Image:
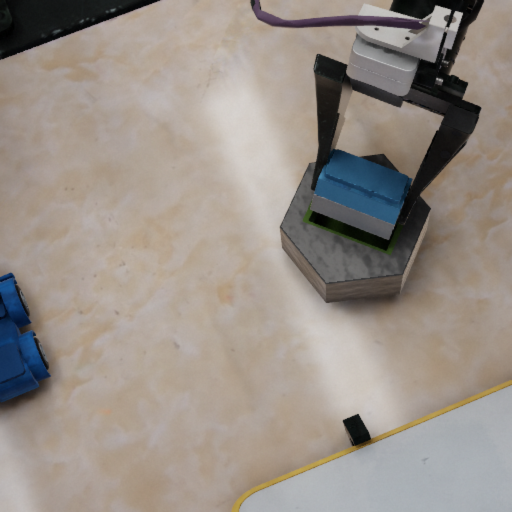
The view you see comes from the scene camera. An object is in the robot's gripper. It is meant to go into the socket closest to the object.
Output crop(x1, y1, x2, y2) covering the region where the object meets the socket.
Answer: crop(270, 130, 430, 290)
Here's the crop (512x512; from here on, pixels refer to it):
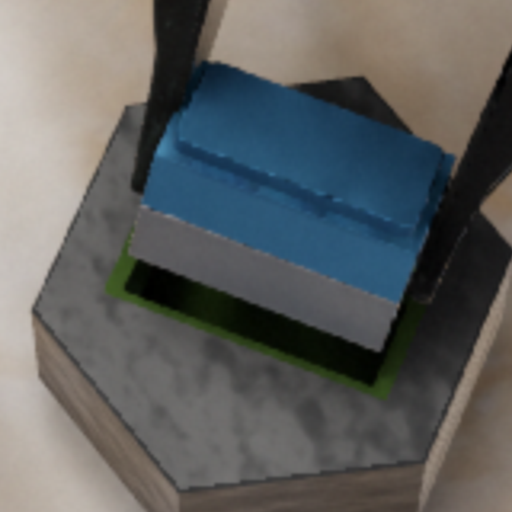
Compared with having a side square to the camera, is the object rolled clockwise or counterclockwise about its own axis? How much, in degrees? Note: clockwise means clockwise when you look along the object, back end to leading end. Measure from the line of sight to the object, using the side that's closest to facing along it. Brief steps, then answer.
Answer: Across its leading end, its midline runs from [149, 207] to [400, 304]
Square to the camera, that would run from [146, 214] to [402, 296]
So it's rolled about 4° clockwise
Final answer: Clockwise, 4°
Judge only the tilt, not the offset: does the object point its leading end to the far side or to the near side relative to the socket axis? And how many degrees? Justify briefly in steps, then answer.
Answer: Leading end at [274, 255]
30 mm back along its center line: [299, 177]
If it were straight, that would be at [276, 205]
The difference has a component of 32.1 px to the far side
At about 4.0 px/mm, that's 32.1 / 4.0 = 8.0 mm
Its back end leans asin(8.0 / 30) = 15° that way, so its leading end points to the near side
Final answer: Near side, 15°
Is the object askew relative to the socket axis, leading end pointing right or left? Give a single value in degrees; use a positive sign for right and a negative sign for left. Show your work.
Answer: Leading end at [274, 255]
30 mm back along its center line: [299, 177]
If it were straight, that would be at [276, 205]
The difference has a component of 22.1 px right
At about 4.37 px/mm, that's 22.1 / 4.37 = 5.1 mm
Its back end leans asin(5.1 / 30) = 10° that way, so its leading end points left
Final answer: -10
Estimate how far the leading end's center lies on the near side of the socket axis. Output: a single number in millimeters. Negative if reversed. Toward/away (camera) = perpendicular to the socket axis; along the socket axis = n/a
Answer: -1.6
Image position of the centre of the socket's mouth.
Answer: [272, 280]
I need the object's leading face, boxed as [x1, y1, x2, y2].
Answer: [126, 160, 419, 353]
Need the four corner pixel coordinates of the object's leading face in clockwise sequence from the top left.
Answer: [171, 160], [419, 256], [380, 353], [126, 255]
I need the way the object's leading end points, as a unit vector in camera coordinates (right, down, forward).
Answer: [-0.13, 0.57, 0.81]
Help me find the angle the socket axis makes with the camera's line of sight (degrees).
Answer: 22°
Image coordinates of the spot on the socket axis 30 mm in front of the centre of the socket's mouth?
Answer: [274, 231]
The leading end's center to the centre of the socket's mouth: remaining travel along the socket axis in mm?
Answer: 11.6 mm
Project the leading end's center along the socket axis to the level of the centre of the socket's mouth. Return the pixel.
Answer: [273, 274]
